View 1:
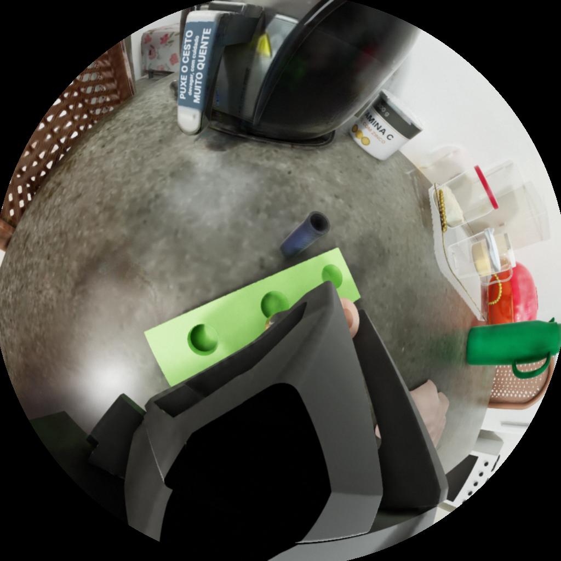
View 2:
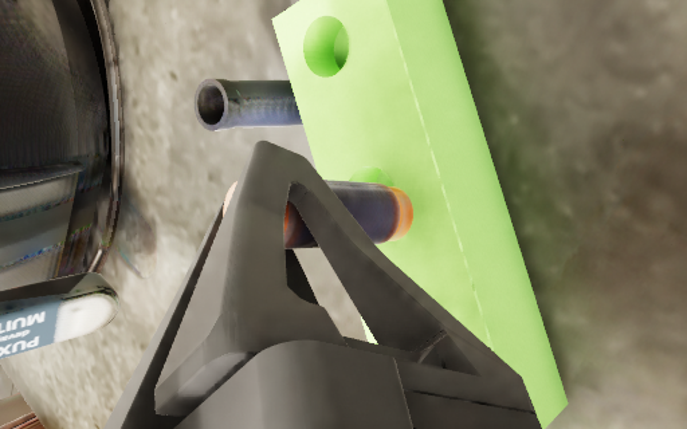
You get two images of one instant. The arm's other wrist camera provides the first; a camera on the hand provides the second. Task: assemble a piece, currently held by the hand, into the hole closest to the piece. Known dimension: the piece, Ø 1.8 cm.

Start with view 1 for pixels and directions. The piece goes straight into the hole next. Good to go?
Not yet. Swing the piece's rear end 3.7 deg down in the image and 8.3 deg closer to the camera, pivoting on its leading end. Shift the piece 14.0 mm up in the image and 2.6 mm farther from the camera. Then push it straight in.
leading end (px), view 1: (276,327)
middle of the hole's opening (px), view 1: (275,305)
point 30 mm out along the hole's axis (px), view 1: (293,301)
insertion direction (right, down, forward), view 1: [-0.33, 0.19, 0.92]
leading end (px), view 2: (392,213)
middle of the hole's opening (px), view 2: (370,196)
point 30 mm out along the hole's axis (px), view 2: (309,209)
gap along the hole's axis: 8.3 mm
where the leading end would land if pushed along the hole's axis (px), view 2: (406,210)
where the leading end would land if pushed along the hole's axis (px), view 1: (272,327)

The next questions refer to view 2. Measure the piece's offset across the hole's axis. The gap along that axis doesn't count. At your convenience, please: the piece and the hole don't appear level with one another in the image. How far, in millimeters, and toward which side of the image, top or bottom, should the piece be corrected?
Toward the top, 6.8 mm
